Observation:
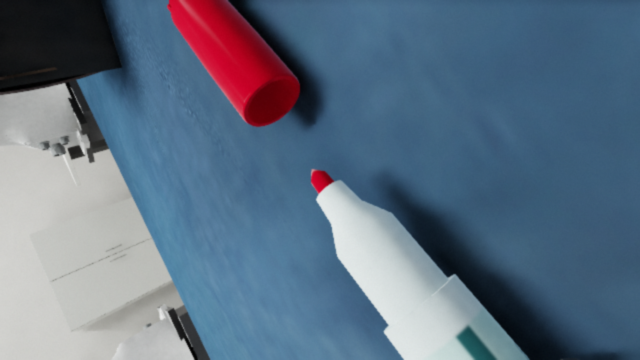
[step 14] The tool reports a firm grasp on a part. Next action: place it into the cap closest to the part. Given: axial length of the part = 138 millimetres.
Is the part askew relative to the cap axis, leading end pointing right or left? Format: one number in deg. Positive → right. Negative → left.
-1
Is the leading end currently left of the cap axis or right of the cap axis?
Left
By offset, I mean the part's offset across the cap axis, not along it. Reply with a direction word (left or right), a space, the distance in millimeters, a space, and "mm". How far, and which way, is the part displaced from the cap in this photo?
left 3 mm
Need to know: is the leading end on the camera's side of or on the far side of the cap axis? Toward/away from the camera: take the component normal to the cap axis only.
Camera's side
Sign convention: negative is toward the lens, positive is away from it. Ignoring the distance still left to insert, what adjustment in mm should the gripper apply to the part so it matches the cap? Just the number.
4
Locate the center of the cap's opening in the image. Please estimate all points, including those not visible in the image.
(272,102)
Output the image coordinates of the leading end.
(311,169)
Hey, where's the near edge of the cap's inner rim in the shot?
(262,88)
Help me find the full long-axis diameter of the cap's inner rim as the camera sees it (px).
57 px
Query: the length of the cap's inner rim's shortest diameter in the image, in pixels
33 px
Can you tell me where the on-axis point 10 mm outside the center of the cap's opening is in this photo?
(295,129)
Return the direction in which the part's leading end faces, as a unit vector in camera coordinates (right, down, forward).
[-0.59, -0.73, 0.35]
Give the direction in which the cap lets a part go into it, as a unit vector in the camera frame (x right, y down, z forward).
[-0.58, -0.74, 0.35]
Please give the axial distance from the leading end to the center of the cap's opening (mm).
22 mm
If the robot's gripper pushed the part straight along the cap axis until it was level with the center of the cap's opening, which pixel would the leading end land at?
(258,101)
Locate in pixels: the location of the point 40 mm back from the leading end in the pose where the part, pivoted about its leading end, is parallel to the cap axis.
(438,329)
